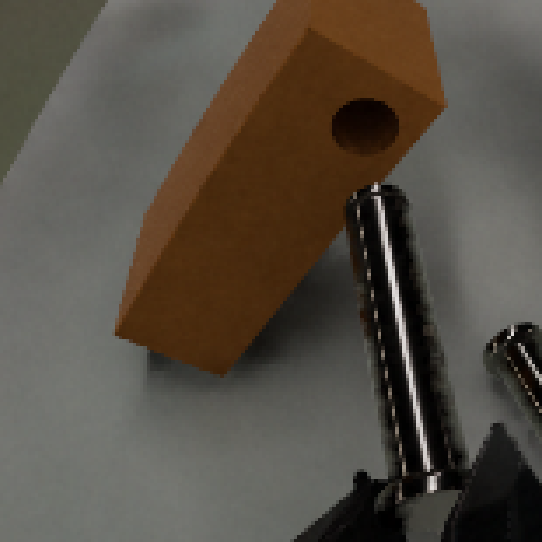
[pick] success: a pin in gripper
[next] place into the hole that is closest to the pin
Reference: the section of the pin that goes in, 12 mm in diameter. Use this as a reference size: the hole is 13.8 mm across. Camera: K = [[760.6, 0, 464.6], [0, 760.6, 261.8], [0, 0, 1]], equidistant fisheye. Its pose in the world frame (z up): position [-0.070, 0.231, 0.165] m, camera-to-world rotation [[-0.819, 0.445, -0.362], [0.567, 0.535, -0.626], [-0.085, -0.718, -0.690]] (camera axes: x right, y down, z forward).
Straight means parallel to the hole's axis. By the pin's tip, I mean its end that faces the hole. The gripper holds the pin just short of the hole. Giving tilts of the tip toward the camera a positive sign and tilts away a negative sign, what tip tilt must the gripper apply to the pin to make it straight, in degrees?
-9°

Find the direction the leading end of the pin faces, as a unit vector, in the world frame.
[-0.39, -0.91, 0.17]

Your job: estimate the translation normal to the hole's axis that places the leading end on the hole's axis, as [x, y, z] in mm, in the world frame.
[1.0, -0.5, 2.0]

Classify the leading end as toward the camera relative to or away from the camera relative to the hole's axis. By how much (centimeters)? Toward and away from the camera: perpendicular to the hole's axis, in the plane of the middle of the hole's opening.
0.19 cm away

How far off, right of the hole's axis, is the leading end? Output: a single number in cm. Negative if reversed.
0.13

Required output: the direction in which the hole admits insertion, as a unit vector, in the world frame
[-0.46, -0.89, 0.00]

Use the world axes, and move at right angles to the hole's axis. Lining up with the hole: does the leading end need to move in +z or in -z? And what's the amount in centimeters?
0.20 cm +z

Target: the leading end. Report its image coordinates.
(376, 204)

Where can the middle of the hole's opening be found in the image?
(365, 128)

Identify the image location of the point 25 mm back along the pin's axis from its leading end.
(398, 318)

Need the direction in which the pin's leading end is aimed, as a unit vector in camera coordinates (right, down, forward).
[-0.21, -0.78, 0.59]

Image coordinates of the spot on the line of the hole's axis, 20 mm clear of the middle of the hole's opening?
(368, 187)

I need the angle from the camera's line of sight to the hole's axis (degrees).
33

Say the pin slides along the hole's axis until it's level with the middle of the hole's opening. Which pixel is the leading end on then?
(371, 135)
